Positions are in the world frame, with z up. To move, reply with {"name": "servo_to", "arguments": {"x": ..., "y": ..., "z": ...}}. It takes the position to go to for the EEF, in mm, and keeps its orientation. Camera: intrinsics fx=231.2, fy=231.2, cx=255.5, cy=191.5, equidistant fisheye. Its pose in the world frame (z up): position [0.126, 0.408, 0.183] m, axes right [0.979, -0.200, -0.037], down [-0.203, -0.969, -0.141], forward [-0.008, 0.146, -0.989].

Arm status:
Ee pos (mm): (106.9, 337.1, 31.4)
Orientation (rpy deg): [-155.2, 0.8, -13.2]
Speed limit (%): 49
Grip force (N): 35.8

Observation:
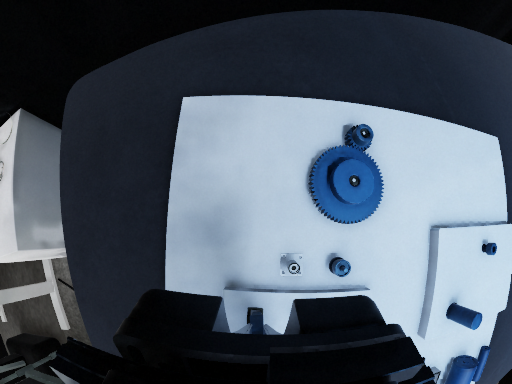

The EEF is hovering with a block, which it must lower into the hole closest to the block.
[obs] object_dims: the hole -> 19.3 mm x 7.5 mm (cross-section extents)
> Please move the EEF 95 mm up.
{"name": "servo_to", "arguments": {"x": 106.9, "y": 337.1, "z": 126.4}}
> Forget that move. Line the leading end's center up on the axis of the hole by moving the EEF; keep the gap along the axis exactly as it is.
{"name": "servo_to", "arguments": {"x": 104.7, "y": 337.9, "z": 31.4}}
